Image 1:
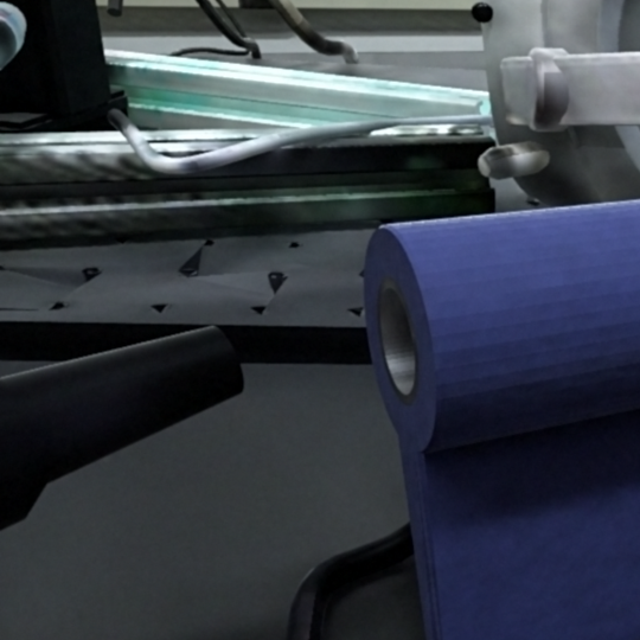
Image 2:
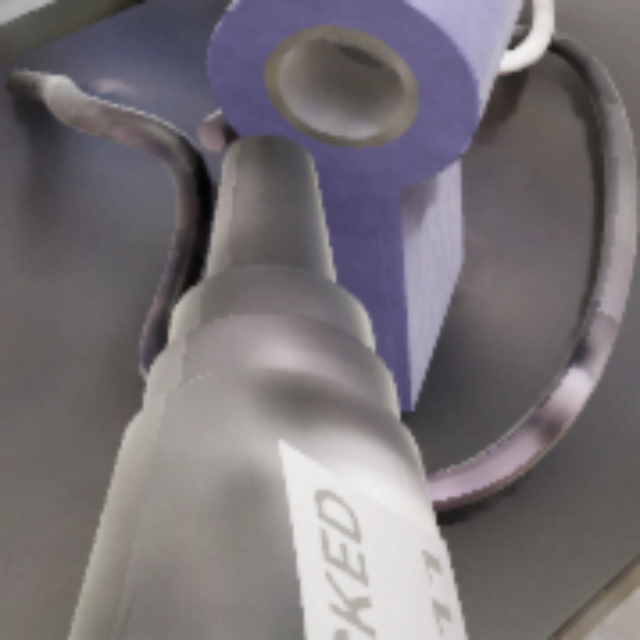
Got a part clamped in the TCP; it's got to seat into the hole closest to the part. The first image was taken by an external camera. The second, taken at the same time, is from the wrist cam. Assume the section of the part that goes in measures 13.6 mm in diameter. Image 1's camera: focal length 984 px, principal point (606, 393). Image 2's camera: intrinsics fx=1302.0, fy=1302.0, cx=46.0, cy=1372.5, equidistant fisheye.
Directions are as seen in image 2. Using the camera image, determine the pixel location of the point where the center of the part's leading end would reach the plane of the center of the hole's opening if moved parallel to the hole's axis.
(315, 85)
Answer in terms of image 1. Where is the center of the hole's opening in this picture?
(396, 341)
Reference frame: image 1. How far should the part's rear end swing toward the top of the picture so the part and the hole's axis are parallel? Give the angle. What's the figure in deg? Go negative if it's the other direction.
11.8
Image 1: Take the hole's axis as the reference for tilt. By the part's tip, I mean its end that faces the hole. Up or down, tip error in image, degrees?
Up 11.8°
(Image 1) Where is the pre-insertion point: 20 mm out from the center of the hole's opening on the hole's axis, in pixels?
(255, 363)
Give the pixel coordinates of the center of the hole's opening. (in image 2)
(341, 88)
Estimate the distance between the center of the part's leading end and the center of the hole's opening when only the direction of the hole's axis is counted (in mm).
23 mm
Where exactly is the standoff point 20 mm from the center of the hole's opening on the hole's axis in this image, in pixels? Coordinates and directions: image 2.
(303, 157)
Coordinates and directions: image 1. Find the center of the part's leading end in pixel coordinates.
(226, 360)
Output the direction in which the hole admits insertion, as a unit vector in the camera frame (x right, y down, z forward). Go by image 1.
[0.87, -0.17, 0.45]
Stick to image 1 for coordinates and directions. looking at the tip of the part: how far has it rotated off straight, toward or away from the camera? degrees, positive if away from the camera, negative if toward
+11.2°
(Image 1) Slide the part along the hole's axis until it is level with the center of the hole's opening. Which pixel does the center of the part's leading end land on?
(390, 335)
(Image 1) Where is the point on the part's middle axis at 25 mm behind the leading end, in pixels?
(33, 430)
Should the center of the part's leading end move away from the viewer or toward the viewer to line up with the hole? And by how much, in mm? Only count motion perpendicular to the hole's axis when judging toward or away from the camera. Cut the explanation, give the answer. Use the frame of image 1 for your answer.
toward, 3 mm
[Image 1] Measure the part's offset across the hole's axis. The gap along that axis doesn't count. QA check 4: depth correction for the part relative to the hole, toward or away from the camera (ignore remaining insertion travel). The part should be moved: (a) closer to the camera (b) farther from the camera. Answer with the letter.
a
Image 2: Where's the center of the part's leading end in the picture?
(268, 165)
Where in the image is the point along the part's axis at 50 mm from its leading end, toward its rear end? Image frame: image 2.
(270, 481)
